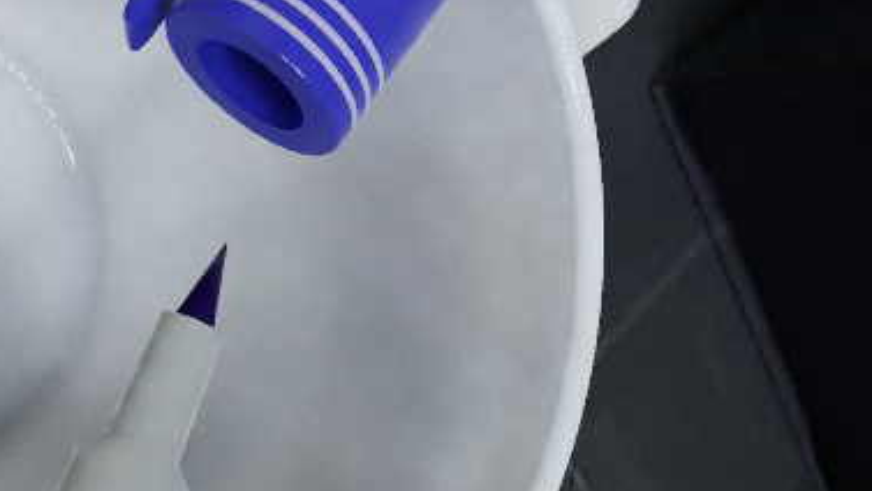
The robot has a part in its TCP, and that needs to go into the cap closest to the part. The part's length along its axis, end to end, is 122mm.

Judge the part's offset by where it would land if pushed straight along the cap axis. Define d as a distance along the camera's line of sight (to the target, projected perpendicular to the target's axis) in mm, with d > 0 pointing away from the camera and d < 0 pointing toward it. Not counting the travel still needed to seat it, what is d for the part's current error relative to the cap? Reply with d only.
2
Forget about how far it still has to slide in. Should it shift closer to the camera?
Yes
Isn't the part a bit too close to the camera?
No
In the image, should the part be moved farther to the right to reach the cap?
No
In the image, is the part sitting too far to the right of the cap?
Yes
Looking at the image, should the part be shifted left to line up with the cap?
Yes
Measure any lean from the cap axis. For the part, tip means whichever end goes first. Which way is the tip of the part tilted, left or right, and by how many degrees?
Left, 14 degrees
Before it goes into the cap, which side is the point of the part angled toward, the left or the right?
It's angled toward the left.
